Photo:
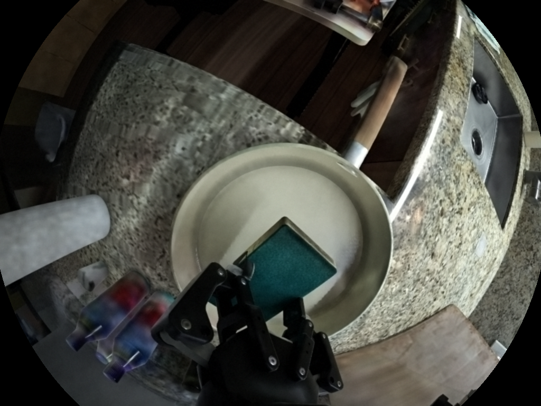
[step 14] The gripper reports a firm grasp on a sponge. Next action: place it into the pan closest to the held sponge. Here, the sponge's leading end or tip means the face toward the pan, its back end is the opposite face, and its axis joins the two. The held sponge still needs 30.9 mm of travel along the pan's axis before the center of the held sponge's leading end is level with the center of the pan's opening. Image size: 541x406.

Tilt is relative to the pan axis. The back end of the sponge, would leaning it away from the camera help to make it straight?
No

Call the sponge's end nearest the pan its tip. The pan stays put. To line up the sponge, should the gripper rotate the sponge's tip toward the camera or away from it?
Rotate the tip 10.1° away from the camera.

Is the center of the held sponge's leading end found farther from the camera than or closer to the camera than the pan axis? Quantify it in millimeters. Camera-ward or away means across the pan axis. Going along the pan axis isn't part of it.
Closer, 14.4 mm
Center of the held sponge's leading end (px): x=269, y=275
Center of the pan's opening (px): x=283, y=272
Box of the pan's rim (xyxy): [171, 146, 391, 347]
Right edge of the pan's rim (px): x=389, y=261
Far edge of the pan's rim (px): x=283, y=347
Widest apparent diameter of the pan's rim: 220 px
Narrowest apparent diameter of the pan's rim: 199 px
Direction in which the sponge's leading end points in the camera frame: [0.01, -0.33, 0.95]
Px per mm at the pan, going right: 0.9
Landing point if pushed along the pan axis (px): x=270, y=261
